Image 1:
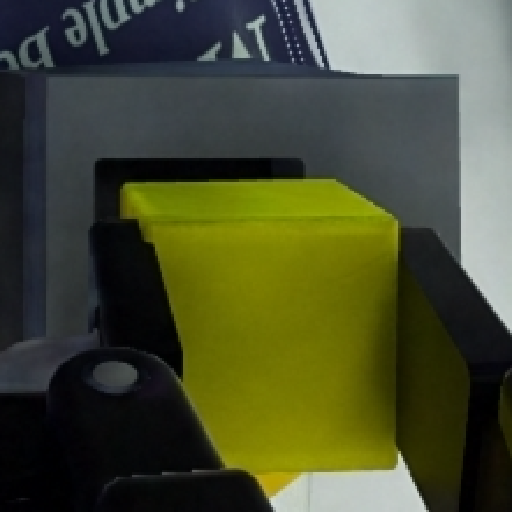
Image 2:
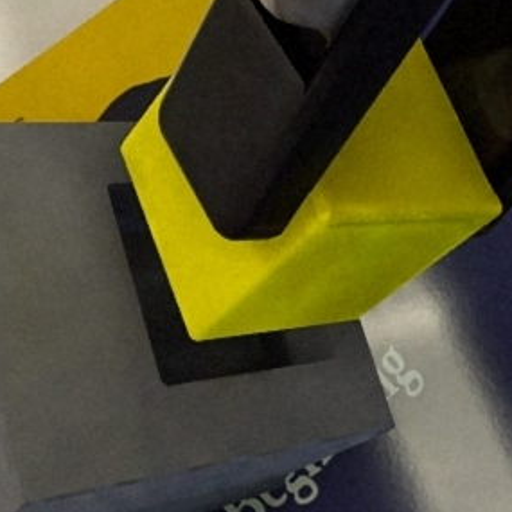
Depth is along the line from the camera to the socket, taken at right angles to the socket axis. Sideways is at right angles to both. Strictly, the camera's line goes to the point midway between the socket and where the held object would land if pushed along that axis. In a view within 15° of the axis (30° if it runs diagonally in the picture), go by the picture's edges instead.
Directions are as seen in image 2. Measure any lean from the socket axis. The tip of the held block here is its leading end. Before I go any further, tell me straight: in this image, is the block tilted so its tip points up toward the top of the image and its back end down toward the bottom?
No
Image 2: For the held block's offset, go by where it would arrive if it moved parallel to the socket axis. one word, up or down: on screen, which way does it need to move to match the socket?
down
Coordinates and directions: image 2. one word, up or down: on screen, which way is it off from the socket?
up
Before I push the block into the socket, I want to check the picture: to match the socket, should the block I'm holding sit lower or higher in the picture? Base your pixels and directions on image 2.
lower
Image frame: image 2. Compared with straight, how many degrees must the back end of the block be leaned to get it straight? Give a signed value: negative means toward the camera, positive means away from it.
-6°
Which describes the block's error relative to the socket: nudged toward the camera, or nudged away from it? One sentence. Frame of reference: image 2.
It's nudged toward the camera.
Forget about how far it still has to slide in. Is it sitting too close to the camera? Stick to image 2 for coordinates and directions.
Yes
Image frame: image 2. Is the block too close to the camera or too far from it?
Too close
